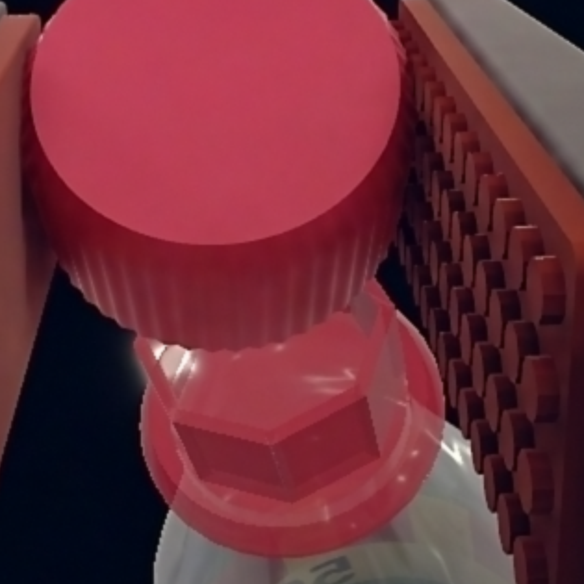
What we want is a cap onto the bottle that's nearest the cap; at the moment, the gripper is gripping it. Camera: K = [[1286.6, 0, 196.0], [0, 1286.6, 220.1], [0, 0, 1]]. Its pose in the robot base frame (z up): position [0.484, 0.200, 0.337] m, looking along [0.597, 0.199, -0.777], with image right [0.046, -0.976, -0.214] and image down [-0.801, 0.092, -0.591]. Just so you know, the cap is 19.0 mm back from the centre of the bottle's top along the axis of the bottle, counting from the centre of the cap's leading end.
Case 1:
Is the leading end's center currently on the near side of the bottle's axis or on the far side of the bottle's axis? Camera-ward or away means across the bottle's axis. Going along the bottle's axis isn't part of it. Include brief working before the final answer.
Leading end at [220, 183], bottle at [261, 325]
Gap along the axis ≈ 19.0 mm
Pushed straight on, it lands at [260, 305]
Its miss has a component of 19.9 px to the far side
Scale that way ≈ 8.74 px/mm
Offset = 19.9 / 8.74 = 2.3 mm
Final answer: far side

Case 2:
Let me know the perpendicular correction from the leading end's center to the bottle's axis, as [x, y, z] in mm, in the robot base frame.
[-2.3, -0.2, 0.0]

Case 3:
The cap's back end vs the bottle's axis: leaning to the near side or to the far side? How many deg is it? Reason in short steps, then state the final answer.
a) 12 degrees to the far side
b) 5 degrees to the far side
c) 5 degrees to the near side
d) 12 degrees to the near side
Leading end at [220, 183]
10 mm back along its center line: [216, 121]
If it were straight, that would be at [195, 104]
The difference has a component of 19.9 px to the near side
At about 9.38 px/mm, that's 19.9 / 9.38 = 2.1 mm
Its back end leans asin(2.1 / 10) = 12° that way, so its leading end points to the far side
Final answer: d

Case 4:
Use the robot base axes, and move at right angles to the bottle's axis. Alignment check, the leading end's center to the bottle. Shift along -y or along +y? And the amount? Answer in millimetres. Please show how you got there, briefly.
Move right ≈ -0.5 mm, along [0.28, -0.96, 0.00]
Move to the far side ≈ -2.3 mm, along [0.96, 0.28, 0.00]
y: -0.5 × -0.96 + -2.3 × 0.28 = -0.2 mm
Final answer: 0.2 mm -y

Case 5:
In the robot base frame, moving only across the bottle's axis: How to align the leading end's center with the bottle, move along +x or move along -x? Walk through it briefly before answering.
Move right ≈ -0.5 mm, along [0.28, -0.96, 0.00]
Move to the far side ≈ -2.3 mm, along [0.96, 0.28, 0.00]
x: -0.5 × 0.28 + -2.3 × 0.96 = -2.3 mm
Final answer: -x

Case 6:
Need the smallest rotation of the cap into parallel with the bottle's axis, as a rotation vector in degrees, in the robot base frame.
[-10, 10, 0]

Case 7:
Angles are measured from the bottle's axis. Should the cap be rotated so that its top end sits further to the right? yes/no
no

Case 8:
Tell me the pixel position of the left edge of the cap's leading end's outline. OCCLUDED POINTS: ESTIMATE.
[45, 230]

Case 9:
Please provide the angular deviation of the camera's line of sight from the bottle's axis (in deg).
34

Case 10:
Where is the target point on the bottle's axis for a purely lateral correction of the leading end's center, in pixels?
[221, 205]
